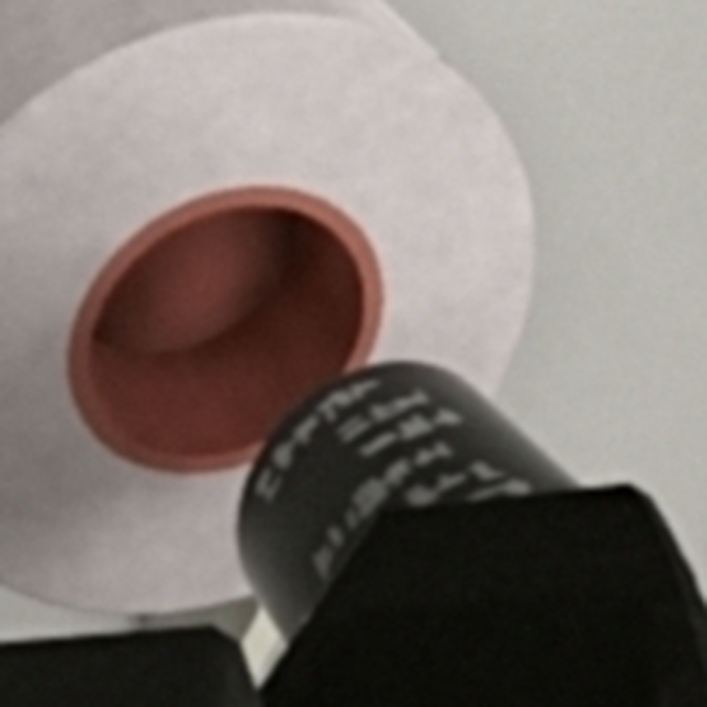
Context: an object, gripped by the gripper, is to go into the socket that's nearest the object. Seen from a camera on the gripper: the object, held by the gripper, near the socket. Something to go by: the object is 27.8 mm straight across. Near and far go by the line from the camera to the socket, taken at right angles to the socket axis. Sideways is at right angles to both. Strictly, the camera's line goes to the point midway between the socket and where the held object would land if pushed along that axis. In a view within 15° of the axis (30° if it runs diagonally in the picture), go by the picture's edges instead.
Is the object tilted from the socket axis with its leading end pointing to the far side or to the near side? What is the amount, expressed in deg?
far side, 8 degrees
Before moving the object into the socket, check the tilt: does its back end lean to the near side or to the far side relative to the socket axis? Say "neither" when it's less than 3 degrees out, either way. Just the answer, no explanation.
near side
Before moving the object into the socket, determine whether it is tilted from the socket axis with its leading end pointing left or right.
left
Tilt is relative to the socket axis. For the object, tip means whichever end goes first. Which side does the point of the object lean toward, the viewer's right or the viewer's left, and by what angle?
The viewer's left, 5°
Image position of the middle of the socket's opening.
(231, 333)
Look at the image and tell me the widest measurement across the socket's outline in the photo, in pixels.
295 px
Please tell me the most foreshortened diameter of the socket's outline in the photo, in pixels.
228 px
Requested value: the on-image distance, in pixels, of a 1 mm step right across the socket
9.3
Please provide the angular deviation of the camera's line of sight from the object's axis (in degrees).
38 degrees
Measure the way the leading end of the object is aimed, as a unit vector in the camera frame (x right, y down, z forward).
[-0.40, -0.19, 0.90]
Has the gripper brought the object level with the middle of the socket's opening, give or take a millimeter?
no
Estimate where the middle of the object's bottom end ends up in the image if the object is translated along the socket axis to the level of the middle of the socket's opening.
(257, 311)
